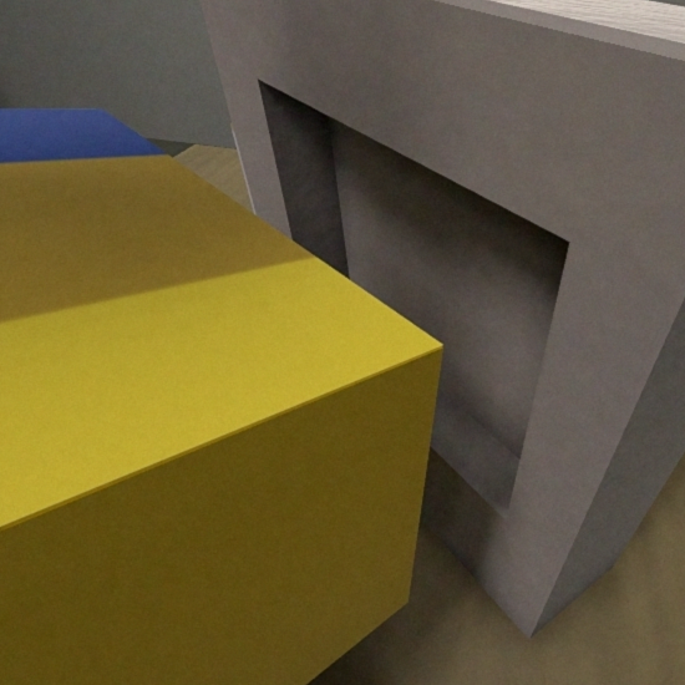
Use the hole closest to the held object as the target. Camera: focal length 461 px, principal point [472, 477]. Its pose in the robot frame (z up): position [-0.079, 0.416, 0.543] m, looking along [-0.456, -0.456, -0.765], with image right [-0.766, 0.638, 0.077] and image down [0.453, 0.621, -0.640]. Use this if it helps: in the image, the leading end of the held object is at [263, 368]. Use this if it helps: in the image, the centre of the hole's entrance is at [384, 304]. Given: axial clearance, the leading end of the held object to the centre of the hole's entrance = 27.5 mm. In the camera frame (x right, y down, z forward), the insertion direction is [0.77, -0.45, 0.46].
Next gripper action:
Swing the held object's back end 9 deg away from the camera, pivoting on its leading end. Shift the held object 3.7 mm up in the image and 0.6 mm away from the camera. Then push it straight in.
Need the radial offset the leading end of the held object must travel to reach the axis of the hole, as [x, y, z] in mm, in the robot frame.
[0.0, -2.6, 2.7]
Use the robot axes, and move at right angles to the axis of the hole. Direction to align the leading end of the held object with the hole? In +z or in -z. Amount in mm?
+z, 2.7 mm
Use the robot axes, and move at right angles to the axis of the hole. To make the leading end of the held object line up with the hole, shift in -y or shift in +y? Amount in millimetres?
-y, 2.6 mm
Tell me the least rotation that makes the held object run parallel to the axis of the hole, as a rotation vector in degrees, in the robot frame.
[0, 6, -7]
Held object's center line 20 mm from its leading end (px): [141, 409]
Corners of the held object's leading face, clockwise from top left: [102, 108], [443, 345], [408, 602], [191, 377]
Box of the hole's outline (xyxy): [257, 78, 569, 520]
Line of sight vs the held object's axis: 70 deg
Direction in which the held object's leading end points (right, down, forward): [0.68, -0.46, 0.58]
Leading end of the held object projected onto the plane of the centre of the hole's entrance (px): [392, 322]
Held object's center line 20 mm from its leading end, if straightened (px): [140, 411]
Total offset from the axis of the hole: 3.8 mm
